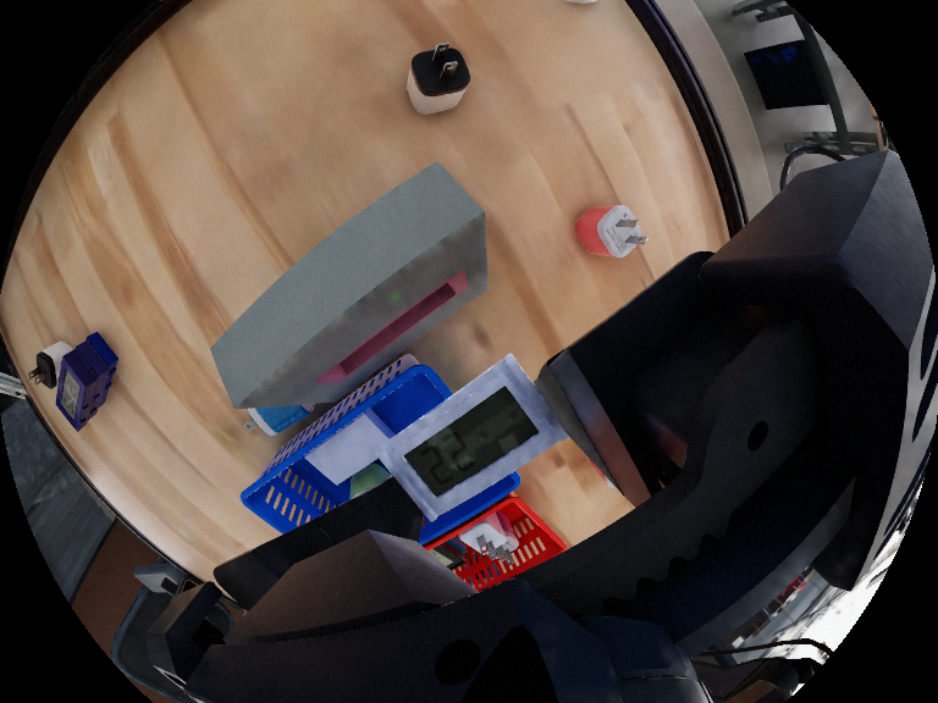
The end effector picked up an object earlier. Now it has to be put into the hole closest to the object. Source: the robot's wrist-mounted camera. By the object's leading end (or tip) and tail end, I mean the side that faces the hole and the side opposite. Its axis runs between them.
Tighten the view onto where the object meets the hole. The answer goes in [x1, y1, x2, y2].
[170, 150, 570, 550]
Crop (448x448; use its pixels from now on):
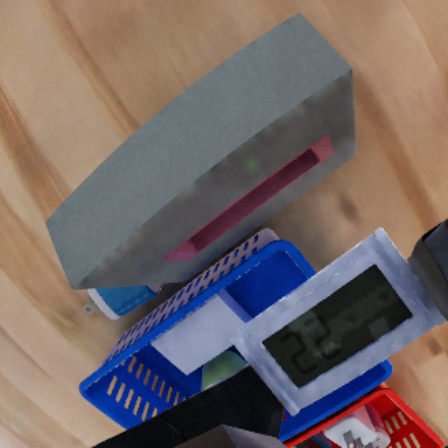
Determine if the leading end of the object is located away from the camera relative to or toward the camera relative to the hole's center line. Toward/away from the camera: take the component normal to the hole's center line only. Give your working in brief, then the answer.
Leading end at (304, 283), hole at (249, 203)
Gap along the axis ≈ 37.2 mm
Pushed straight in, it lands at (239, 188)
Its miss has a component of 17.7 px toward the camera
Scale that way ≈ 0.92 px/mm
Offset = 17.7 / 0.92 = 19.2 mm
So: Toward
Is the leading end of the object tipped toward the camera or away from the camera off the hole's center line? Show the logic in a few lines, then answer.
If it were straight, the object would be seen about 87° from end-on
It's seen about 93° from end-on
Its tail end leans 93 - 87 = 6° away from the camera, so its leading end points toward the camera
So: Toward
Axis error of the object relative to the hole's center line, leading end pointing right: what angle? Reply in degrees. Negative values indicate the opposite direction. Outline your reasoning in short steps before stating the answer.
Leading end at (304, 283)
30 mm back along its center line: (361, 357)
If it were straight, that would be at (360, 360)
The difference has a component of 2.2 px right
At about 3.18 px/mm, that's 2.2 / 3.18 = 0.7 mm
Its tail end leans asin(0.7 / 30) = 1° that way, so its leading end points left
So: -1
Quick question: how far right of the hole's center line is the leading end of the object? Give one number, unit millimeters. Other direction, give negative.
0.0
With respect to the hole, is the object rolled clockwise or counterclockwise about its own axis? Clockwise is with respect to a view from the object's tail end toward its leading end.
Counterclockwise
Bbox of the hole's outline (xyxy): [175, 145, 320, 252]
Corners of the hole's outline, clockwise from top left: (175, 250), (314, 145), (320, 160), (197, 252)
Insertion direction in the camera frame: [-0.58, -0.80, 0.13]
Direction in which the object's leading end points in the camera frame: [-0.59, -0.81, 0.03]
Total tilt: 6°
